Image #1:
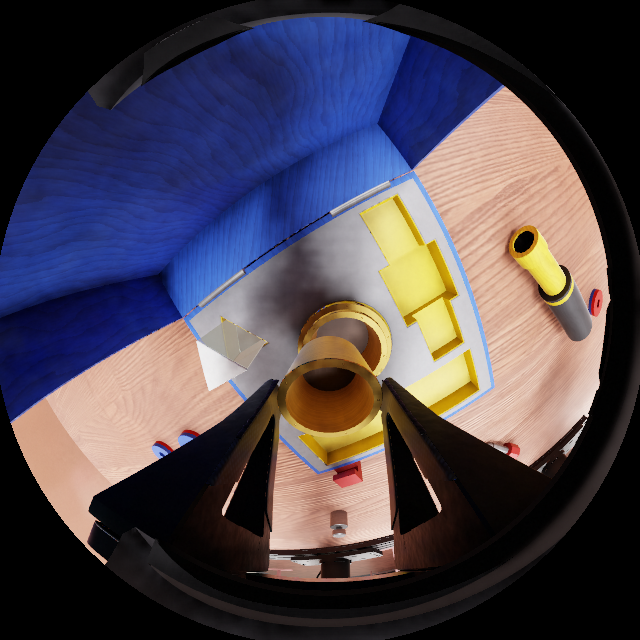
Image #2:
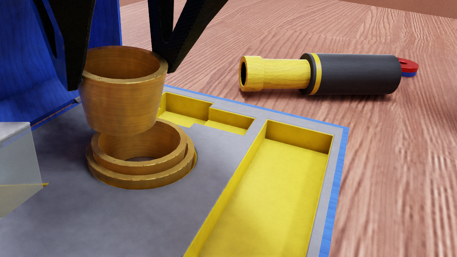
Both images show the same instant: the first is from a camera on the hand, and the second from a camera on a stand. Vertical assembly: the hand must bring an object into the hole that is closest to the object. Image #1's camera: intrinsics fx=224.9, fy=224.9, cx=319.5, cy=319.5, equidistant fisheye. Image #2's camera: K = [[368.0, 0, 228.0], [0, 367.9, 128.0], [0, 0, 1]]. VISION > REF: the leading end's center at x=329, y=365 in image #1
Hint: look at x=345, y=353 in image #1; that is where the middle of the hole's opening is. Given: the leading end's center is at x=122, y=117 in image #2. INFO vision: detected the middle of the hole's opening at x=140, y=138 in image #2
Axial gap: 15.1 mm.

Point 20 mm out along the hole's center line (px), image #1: x=347, y=370
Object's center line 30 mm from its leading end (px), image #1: x=329, y=403
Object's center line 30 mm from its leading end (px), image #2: x=121, y=62
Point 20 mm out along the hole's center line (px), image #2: x=138, y=105
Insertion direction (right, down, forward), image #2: [-0.08, 0.87, 0.49]
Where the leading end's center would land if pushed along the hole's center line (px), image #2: x=123, y=143
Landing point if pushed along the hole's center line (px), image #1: x=329, y=353
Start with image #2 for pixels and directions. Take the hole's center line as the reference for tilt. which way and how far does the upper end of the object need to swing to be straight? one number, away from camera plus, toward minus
+3°
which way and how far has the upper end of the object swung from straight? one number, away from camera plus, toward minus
-3°
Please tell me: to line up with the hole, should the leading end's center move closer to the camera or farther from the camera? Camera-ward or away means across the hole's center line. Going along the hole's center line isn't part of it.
Farther
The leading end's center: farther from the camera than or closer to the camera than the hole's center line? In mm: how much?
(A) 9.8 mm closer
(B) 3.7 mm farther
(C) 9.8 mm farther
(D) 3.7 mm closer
D
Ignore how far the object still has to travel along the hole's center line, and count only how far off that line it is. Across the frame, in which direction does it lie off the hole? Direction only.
left
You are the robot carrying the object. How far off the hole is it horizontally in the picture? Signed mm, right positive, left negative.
-8.6 mm
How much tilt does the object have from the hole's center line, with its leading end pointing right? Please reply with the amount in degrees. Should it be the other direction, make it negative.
-2
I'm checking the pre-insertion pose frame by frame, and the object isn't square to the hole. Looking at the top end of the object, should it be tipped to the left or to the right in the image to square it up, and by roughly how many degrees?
To the left, about 2°
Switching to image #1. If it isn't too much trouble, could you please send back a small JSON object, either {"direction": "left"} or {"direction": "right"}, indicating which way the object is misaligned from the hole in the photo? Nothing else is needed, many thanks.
{"direction": "left"}
